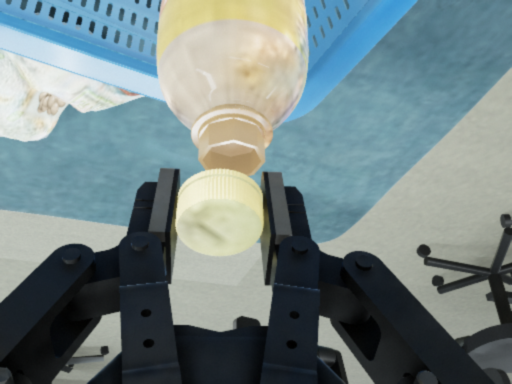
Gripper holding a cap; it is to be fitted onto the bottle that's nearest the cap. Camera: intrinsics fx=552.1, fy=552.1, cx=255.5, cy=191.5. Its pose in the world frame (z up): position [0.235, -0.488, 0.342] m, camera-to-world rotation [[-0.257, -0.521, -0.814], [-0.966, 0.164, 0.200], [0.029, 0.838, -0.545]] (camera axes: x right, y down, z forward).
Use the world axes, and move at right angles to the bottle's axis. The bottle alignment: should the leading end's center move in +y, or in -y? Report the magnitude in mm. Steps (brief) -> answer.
Move right ≈ 4.1 mm, along [-0.30, -0.95, 0.00]
Move away from the camera ≈ 1.7 mm, along [-0.95, 0.30, 0.00]
y: 4.1 × -0.95 + 1.7 × 0.3 = -3.4 mm
Answer: -y, 3.4 mm
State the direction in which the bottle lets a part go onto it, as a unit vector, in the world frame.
[0.00, 0.00, -1.00]
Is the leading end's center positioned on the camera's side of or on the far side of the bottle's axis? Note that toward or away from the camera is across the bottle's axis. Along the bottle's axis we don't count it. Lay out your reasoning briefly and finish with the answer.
Leading end at (220, 200), bottle at (231, 160)
Gap along the axis ≈ 18.8 mm
Pushed straight on, it lands at (220, 157)
Its miss has a component of 2.8 px towards the camera
Scale that way ≈ 1.59 px/mm
Offset = 2.8 / 1.59 = 1.8 mm
Answer: camera's side
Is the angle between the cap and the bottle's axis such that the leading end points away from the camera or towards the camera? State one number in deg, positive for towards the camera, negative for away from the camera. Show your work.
Leading end at (220, 200)
10 mm back along its center line: (220, 221)
If it were straight, that would be at (220, 225)
The difference has a component of 3.4 px towards the camera
At about 1.45 px/mm, that's 3.4 / 1.45 = 2.3 mm
Its tail end leans asin(2.3 / 10) = 13° that way, so its leading end points away from the camera
Answer: -13
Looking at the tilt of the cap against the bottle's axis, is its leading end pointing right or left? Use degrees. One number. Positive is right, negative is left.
0
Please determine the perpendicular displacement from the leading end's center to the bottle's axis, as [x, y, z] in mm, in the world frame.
[-2.9, -3.4, 0.0]
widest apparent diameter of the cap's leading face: 86 px
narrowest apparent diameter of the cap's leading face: 61 px
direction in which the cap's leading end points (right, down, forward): [-0.04, -0.69, 0.73]
